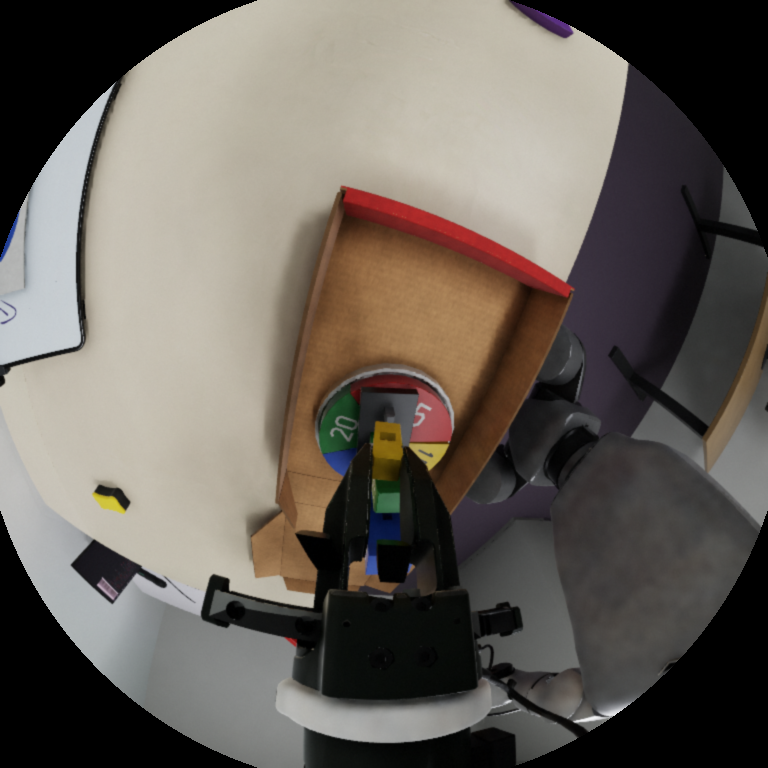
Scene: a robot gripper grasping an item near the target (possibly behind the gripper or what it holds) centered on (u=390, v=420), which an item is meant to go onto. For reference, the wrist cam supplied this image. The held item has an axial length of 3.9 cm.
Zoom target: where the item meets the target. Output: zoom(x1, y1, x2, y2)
zoom(330, 380, 450, 500)
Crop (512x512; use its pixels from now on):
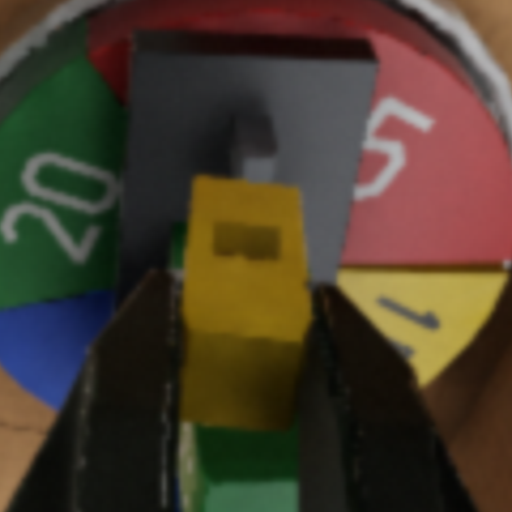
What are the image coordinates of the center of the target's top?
(257, 171)
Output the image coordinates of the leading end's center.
(240, 227)
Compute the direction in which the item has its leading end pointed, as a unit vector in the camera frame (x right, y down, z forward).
[0.01, -0.26, 0.96]
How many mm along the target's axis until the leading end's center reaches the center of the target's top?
24 mm
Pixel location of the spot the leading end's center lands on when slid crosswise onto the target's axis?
(278, 269)
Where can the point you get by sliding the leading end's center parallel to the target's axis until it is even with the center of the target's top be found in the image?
(223, 131)
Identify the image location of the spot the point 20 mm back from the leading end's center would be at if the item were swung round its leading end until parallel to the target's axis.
(257, 325)
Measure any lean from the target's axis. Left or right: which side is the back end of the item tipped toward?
Left
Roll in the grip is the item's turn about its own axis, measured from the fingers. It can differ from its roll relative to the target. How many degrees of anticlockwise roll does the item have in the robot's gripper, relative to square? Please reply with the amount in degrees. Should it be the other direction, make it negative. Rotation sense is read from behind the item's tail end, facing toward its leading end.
-1
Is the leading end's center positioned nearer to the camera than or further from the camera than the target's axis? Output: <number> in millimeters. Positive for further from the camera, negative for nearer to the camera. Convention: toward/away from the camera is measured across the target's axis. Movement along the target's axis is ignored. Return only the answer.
-9
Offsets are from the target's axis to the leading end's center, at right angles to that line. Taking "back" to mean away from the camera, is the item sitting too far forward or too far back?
too far forward
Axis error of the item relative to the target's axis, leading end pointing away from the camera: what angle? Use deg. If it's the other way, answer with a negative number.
13
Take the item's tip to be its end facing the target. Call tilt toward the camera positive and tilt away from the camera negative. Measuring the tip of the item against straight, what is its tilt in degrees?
-13°
